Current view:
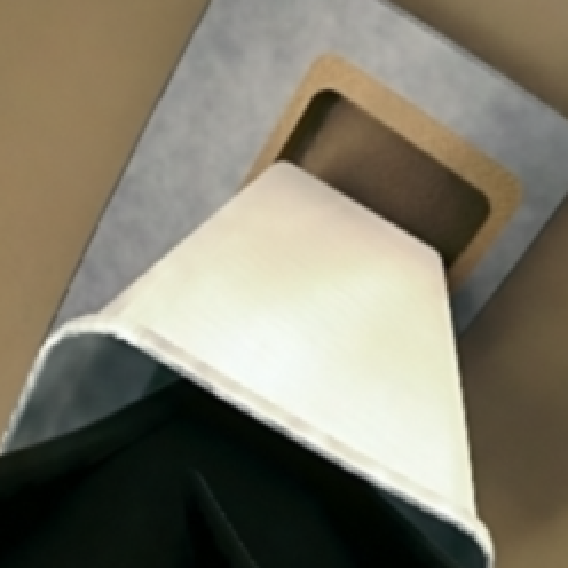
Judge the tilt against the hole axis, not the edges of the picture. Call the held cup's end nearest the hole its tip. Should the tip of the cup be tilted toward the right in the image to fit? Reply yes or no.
yes
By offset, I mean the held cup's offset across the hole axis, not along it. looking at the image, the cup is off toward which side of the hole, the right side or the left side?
the left side
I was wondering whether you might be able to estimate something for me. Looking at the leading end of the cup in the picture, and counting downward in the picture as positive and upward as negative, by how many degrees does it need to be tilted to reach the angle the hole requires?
+5.3°
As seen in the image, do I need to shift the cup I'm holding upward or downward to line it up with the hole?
upward
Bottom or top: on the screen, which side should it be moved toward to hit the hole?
top
